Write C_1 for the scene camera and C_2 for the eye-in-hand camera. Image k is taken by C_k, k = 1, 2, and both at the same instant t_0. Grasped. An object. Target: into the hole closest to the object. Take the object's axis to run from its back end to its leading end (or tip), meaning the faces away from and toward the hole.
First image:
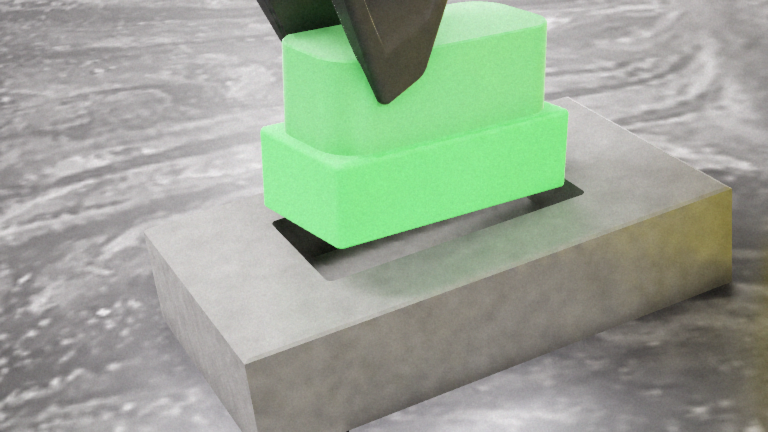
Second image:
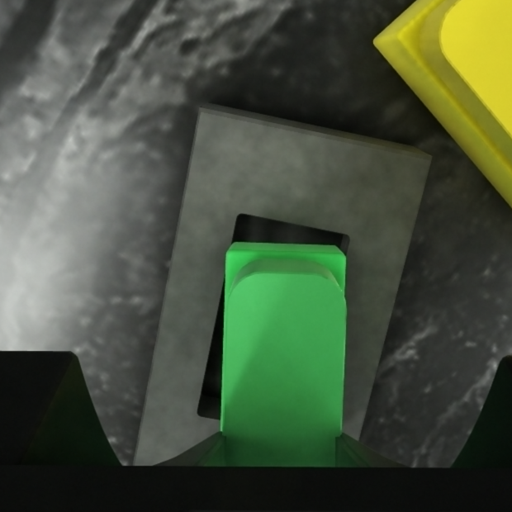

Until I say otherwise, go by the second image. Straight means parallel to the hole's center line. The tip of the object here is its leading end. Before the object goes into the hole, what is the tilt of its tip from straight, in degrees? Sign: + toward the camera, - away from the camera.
-9°

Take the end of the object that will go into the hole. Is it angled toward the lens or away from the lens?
Away from the lens

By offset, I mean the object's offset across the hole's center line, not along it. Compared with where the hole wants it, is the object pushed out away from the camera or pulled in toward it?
Pushed out

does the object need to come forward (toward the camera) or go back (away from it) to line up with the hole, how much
forward, 4.6 mm

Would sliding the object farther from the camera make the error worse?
Yes

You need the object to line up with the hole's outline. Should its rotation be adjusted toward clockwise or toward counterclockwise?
It should be adjusted toward clockwise.

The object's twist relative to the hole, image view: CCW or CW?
CCW

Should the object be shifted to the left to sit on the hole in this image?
Yes
